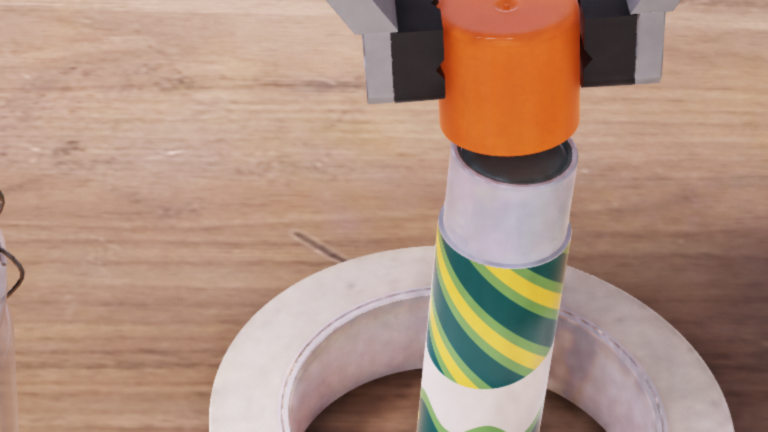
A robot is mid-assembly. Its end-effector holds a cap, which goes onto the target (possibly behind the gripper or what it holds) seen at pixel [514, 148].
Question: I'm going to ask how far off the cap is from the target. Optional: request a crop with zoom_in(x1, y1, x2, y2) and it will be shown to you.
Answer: zoom_in(350, 0, 610, 260)
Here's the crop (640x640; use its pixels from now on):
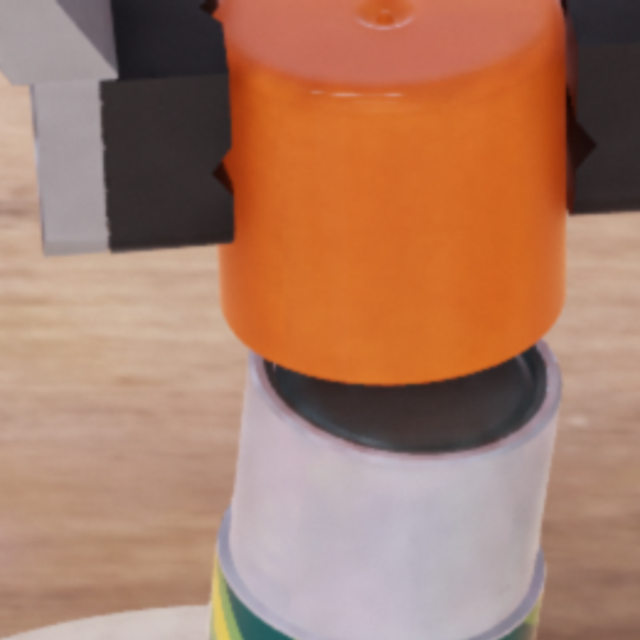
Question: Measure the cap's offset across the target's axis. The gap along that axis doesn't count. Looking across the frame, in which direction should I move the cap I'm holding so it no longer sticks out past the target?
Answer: To the right.
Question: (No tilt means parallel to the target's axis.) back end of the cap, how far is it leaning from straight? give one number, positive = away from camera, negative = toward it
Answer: +4.5°
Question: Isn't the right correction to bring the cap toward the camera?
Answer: Yes
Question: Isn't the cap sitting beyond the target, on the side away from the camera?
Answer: Yes
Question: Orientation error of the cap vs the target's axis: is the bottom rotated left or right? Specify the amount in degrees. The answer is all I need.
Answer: right, 7.5°
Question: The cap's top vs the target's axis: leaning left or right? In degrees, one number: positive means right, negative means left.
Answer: -7.5
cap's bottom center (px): (392,293)
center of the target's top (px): (406,365)
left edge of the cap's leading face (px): (220,291)
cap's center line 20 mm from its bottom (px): (386,62)
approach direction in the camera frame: [-0.06, 0.77, 0.63]
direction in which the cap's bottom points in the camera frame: [0.06, 0.83, 0.56]
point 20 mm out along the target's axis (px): (434,152)
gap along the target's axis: 5.8 mm
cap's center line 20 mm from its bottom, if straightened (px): (420,75)
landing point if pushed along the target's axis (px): (385,354)
